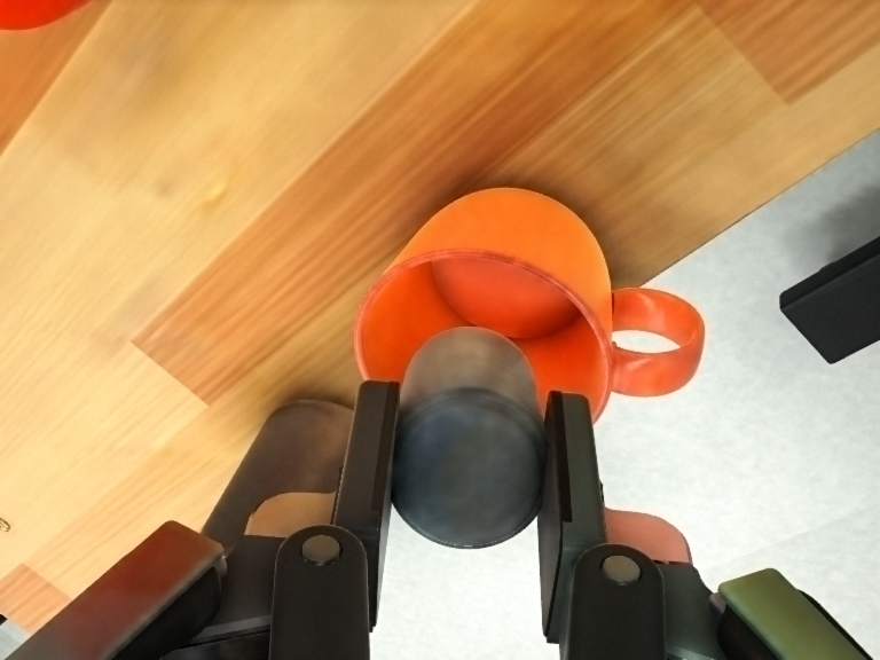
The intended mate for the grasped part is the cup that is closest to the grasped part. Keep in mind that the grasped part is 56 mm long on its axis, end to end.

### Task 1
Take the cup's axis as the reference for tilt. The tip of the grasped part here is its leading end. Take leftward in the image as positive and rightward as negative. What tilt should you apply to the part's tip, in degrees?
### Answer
-5°
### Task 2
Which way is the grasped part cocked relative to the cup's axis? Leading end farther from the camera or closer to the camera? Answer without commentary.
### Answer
farther
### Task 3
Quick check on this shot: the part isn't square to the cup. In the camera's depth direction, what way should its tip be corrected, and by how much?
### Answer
Toward the camera, 27°
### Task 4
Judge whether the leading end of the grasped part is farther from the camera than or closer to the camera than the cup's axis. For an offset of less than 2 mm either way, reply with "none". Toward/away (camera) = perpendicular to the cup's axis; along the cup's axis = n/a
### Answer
none
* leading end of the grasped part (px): (469, 390)
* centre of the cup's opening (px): (479, 363)
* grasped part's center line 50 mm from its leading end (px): (468, 467)
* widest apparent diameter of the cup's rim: 248 px
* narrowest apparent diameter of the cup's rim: 190 px
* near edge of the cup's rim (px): (514, 266)
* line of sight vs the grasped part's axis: 15 degrees
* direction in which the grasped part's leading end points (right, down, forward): [0.03, -0.20, 0.98]
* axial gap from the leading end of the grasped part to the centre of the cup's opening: 9 mm
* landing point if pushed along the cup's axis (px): (478, 365)
